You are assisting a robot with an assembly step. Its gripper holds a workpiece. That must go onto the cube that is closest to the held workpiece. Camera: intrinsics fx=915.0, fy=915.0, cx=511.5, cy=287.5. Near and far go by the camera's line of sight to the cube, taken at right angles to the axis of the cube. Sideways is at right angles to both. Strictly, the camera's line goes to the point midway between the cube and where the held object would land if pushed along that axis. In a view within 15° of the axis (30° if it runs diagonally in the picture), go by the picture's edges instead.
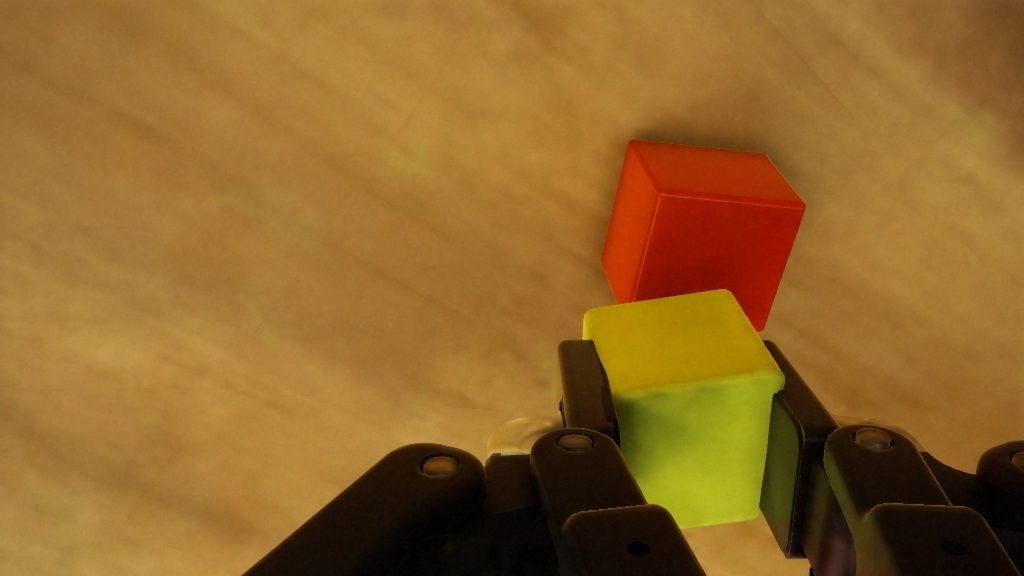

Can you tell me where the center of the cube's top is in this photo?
(714, 267)
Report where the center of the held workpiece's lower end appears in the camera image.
(652, 362)
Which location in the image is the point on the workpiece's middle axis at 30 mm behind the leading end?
(682, 446)
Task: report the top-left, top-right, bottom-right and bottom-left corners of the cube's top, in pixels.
(657, 191), (809, 204), (765, 334), (624, 326)
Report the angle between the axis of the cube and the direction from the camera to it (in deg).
35°
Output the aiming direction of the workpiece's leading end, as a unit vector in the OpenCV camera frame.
[-0.02, -0.39, 0.92]
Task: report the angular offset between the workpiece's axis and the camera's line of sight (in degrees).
29°
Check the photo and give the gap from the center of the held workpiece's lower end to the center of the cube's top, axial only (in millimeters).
21 mm
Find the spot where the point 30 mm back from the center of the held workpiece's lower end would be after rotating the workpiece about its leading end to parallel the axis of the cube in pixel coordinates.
(694, 466)
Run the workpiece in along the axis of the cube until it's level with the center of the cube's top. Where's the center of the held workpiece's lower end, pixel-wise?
(629, 307)
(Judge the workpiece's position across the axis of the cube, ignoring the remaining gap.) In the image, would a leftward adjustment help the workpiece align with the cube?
No
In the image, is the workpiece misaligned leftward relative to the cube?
Yes
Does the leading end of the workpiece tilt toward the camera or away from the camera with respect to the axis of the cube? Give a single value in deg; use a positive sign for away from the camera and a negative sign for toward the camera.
10
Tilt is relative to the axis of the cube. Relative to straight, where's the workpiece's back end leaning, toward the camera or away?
It's leaning toward the camera.
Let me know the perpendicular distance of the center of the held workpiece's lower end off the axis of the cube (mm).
20 mm
